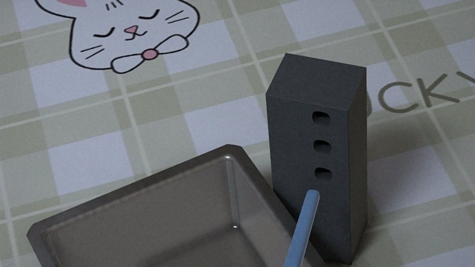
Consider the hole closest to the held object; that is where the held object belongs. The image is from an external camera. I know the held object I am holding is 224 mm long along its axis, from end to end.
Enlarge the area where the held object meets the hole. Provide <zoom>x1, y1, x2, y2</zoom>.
<zoom>250, 107, 410, 267</zoom>
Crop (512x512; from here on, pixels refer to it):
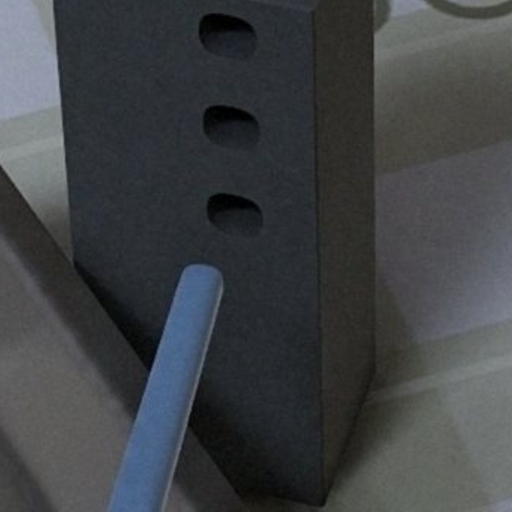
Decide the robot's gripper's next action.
Tilt the held object's back end 4.2° left and 10.7° away from the camera, pivoting on its leading end. Shift the held object 3.9 mm left and 1.5 mm away from the camera. Then guide it straight in.
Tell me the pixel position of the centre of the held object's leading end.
[203, 276]
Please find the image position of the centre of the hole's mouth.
[231, 128]
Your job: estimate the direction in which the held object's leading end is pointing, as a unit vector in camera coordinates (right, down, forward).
[0.22, -0.58, 0.79]
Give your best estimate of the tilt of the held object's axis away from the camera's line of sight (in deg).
39.6
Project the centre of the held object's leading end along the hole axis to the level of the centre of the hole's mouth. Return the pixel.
[265, 133]
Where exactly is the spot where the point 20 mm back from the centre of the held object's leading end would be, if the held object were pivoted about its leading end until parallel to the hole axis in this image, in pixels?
[150, 403]
